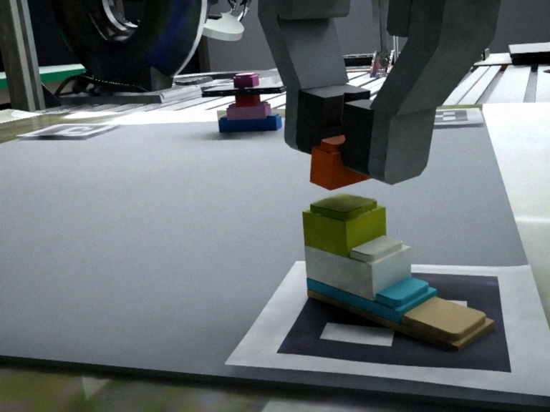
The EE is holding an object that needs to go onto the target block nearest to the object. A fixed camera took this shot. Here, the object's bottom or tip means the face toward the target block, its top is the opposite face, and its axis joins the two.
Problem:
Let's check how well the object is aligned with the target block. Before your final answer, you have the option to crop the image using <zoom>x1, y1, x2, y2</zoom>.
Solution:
<zoom>240, 100, 450, 310</zoom>
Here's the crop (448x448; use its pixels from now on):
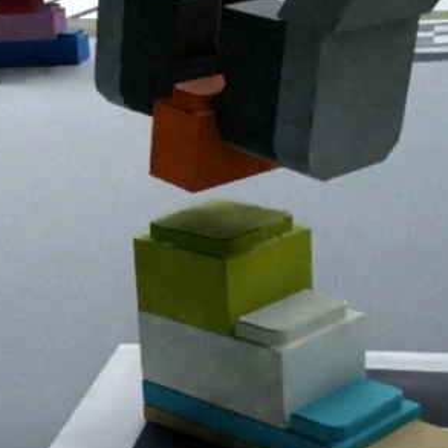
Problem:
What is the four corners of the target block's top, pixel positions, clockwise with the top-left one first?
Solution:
(141, 222), (217, 196), (300, 213), (224, 241)
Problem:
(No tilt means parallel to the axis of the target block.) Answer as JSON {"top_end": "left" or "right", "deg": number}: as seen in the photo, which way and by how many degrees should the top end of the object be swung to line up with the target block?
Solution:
{"top_end": "left", "deg": 7}
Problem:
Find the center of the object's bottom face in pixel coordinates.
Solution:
(259, 159)
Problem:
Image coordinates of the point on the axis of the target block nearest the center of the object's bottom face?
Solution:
(218, 175)
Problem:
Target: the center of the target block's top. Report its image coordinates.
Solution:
(220, 217)
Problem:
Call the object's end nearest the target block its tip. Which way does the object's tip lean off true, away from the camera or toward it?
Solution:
Away
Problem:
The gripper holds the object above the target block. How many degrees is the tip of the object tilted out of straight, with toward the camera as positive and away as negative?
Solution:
-6°
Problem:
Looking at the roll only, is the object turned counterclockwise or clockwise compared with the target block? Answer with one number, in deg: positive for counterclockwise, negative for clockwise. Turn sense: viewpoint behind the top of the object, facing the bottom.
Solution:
-1
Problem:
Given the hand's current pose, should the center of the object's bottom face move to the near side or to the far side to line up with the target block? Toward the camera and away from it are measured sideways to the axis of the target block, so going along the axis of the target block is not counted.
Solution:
near side
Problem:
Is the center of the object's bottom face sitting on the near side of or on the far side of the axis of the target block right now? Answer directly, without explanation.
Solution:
far side
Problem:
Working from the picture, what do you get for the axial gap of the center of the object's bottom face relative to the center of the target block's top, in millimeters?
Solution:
5.4 mm
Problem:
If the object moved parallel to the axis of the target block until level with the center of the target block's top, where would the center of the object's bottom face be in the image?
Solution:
(260, 199)
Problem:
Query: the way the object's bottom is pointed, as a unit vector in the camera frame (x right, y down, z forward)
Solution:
[-0.04, 0.92, 0.39]
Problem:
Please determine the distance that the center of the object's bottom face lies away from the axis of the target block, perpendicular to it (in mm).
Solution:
9.0 mm
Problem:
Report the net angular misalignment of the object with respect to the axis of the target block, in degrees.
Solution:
9°
